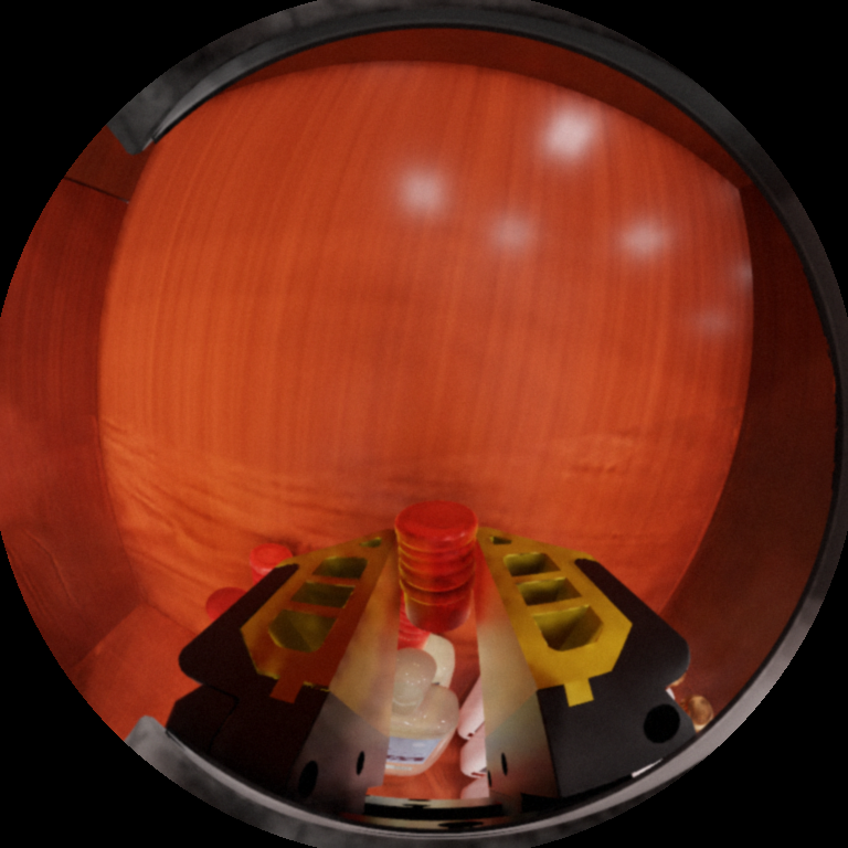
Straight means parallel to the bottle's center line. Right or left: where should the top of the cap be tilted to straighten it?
right
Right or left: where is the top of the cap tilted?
left
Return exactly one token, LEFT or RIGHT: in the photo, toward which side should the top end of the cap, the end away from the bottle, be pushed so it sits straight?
RIGHT
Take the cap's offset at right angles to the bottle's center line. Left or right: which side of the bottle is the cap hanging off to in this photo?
right
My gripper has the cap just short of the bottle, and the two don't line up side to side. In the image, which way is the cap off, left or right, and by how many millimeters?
Right, 2.8 mm
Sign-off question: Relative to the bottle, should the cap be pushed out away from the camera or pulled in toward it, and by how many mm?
In toward the camera, 3.2 mm
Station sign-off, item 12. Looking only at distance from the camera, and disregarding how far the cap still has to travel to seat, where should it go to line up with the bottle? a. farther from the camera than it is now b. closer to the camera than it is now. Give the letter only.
b
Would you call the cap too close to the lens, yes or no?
No
